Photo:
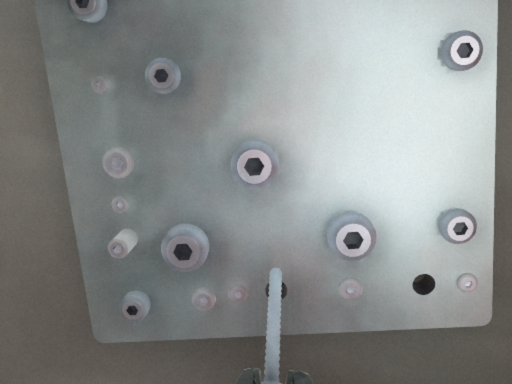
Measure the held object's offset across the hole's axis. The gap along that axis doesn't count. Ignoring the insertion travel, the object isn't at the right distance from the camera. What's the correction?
Move it farther from the camera.

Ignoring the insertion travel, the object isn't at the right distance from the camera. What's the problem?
It's too close to the camera.

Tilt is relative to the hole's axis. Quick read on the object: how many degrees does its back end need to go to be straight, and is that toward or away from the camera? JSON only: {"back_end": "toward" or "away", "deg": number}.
{"back_end": "toward", "deg": 18}

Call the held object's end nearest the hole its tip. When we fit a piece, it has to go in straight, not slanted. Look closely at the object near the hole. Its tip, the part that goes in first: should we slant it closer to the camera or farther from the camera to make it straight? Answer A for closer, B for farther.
B
